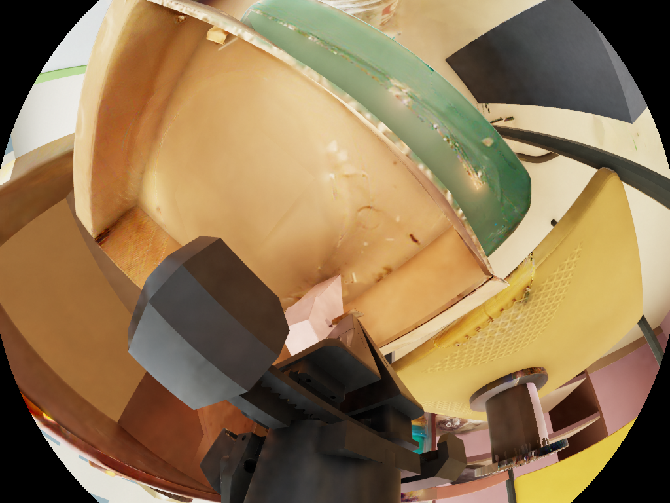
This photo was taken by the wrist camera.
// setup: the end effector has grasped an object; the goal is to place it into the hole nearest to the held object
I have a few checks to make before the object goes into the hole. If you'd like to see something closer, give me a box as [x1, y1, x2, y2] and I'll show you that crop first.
[300, 270, 400, 370]
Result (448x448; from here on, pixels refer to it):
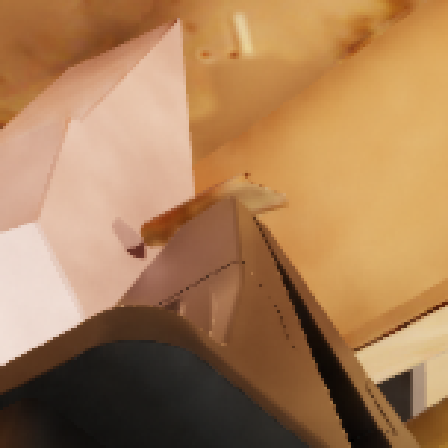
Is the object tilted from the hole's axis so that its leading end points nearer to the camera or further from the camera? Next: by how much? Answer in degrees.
Nearer, 12°
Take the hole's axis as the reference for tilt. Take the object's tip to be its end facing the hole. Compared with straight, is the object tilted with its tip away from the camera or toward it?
It's tilted with its tip toward the camera.
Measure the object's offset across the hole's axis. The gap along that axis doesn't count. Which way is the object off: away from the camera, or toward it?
away
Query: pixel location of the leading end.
[143, 235]
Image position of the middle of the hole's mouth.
[129, 240]
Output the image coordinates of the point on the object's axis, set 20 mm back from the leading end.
[259, 196]
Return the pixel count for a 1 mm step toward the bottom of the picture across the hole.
6.2
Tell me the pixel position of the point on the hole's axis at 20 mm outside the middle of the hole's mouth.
[235, 203]
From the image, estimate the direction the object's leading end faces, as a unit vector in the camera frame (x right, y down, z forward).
[-0.89, 0.39, 0.24]
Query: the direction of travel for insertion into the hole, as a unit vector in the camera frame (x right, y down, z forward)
[-0.80, 0.42, 0.43]
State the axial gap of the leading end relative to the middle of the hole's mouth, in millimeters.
1 mm
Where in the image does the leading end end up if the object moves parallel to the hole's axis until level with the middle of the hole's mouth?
[138, 237]
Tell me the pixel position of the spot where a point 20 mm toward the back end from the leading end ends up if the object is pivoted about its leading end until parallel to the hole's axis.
[249, 199]
